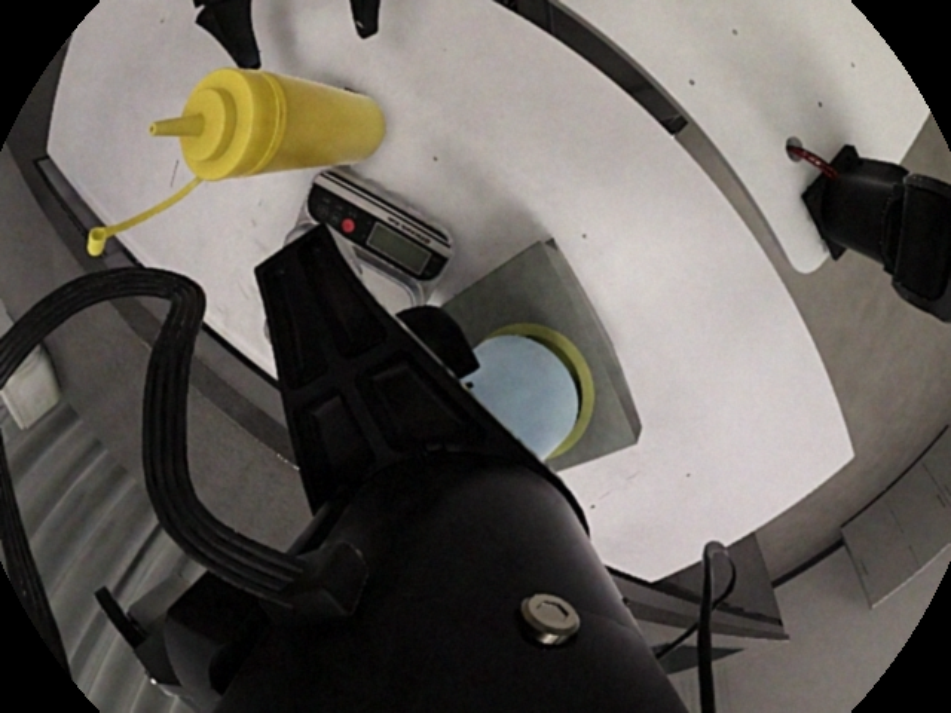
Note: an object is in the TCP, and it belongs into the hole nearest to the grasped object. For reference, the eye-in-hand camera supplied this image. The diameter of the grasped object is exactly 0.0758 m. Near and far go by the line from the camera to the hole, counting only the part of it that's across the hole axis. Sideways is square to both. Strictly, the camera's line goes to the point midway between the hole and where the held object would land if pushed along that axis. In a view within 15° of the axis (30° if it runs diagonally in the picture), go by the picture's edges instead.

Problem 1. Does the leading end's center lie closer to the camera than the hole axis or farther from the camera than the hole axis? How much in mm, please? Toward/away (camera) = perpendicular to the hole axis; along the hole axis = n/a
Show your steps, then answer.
Leading end at [516, 396], hole at [523, 394]
Gap along the axis ≈ 17.8 mm
Pushed straight in, it lands at [528, 391]
Its miss has a component of 5.2 px closer to the camera
Scale that way ≈ 1.43 px/mm
Offset = 5.2 / 1.43 = 3.6 mm
Answer: 3.6 mm closer

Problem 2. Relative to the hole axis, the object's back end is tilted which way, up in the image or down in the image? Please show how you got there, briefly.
Leading end at [516, 396]
20 mm back along its center line: [499, 411]
If it were straight, that would be at [501, 403]
The difference has a component of 7.1 px down in the image
At about 1.85 px/mm, that's 7.1 / 1.85 = 3.8 mm
Its back end leans asin(3.8 / 20) = 11° that way, so its leading end points up in the image
Answer: down

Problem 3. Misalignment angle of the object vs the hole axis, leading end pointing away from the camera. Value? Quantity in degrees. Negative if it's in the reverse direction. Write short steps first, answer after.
Leading end at [516, 396]
20 mm back along its center line: [499, 411]
If it were straight, that would be at [501, 403]
The difference has a component of 5.1 px farther from the camera
At about 1.61 px/mm, that's 5.1 / 1.61 = 3.2 mm
Its back end leans asin(3.2 / 20) = 9° that way, so its leading end points closer to the camera
Answer: -9
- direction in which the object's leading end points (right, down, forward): [0.54, -0.32, 0.78]
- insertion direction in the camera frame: [0.51, -0.08, 0.85]
